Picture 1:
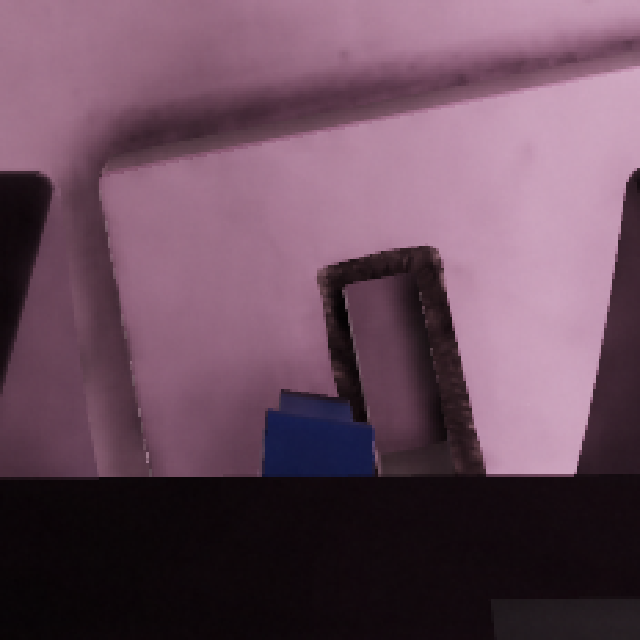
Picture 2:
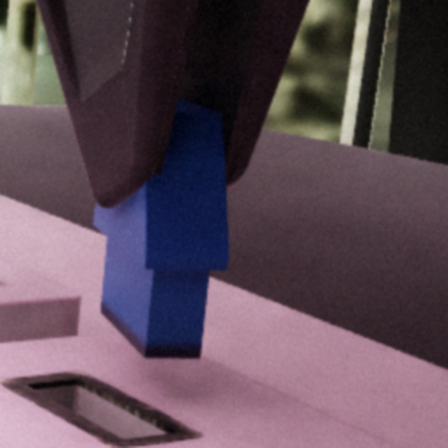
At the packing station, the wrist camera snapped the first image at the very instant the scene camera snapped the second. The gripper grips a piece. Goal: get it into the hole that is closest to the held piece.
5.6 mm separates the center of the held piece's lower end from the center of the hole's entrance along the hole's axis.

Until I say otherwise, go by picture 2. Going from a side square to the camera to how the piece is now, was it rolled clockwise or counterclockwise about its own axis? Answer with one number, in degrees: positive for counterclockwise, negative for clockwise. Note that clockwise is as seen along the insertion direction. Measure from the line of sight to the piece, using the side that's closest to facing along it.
18.5
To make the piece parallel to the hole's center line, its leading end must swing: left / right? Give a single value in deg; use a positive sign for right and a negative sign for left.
-0.5
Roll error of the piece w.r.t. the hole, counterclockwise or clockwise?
clockwise
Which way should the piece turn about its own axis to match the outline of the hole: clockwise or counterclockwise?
counterclockwise
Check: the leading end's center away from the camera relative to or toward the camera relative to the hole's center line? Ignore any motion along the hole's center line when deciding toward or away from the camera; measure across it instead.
away
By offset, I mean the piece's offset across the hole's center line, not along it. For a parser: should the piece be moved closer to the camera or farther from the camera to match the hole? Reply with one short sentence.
It should be moved closer to the camera.
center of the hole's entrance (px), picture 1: [399, 381]
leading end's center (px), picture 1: [301, 499]
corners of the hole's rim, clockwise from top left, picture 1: [340, 285], [416, 269], [458, 479], [381, 495]
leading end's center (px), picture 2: [148, 334]
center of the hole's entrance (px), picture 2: [99, 407]
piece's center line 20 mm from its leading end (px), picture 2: [165, 163]
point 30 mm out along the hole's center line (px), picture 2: [126, 136]
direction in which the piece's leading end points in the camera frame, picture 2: [-0.05, 0.96, 0.27]
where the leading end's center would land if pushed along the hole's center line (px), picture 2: [143, 381]
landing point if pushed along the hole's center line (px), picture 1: [301, 476]
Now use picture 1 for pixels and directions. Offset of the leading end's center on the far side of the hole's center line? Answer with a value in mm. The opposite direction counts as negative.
8
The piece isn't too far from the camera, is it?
Yes, it is.
